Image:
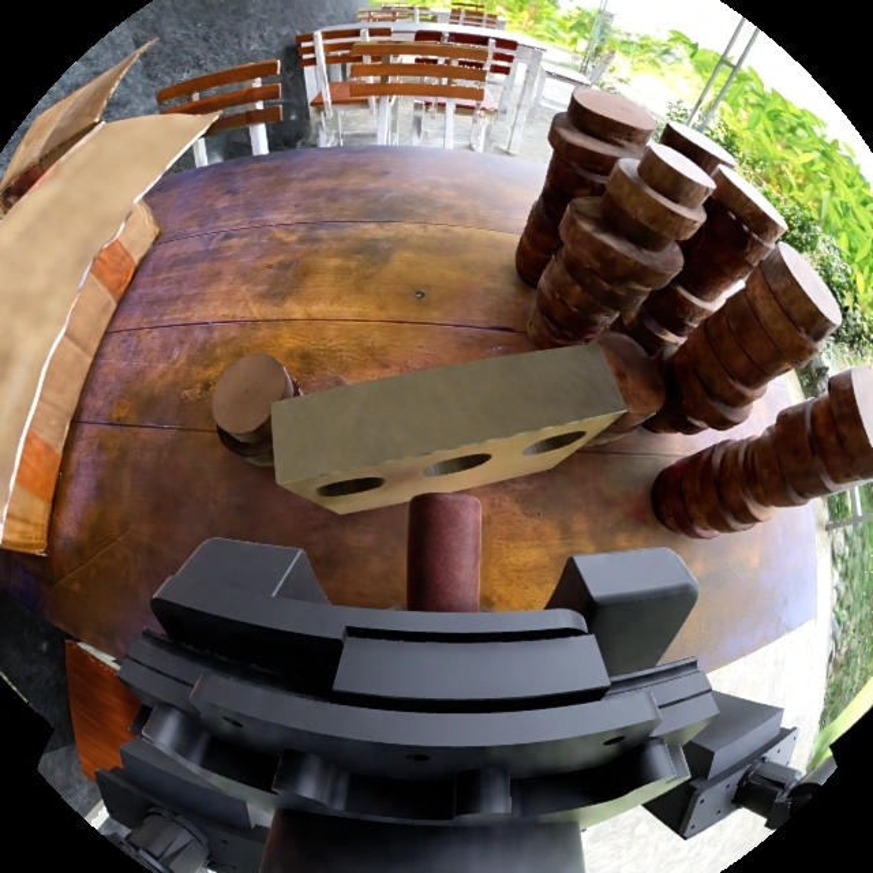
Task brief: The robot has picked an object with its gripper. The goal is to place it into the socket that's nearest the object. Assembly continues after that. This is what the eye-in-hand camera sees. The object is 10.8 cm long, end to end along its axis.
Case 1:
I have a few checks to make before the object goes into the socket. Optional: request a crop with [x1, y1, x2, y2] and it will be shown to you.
[270, 370, 550, 650]
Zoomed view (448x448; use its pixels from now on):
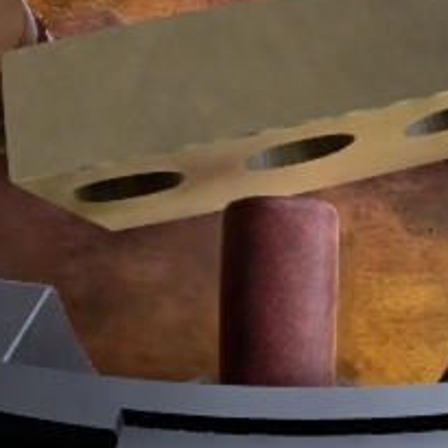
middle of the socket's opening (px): (298, 153)
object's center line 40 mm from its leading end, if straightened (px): (312, 341)
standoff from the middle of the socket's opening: 13.9 mm

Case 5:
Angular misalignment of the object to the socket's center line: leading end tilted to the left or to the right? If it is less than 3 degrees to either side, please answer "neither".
right

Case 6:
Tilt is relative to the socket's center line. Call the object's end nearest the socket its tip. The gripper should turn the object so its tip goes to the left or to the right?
So the tip goes to the left.
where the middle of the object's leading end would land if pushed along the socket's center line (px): (268, 153)

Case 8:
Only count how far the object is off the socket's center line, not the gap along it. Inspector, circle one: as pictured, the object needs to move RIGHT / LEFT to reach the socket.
Right

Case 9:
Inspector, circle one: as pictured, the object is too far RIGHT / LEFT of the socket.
Left

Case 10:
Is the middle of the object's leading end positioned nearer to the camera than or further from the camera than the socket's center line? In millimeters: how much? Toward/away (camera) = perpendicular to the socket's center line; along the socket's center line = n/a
Hard to tell from this view: somewhere between 14.0 mm nearer and 1.0 mm nearer. I'd look again from closer, or from another side.
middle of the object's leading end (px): (279, 201)
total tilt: 14 degrees
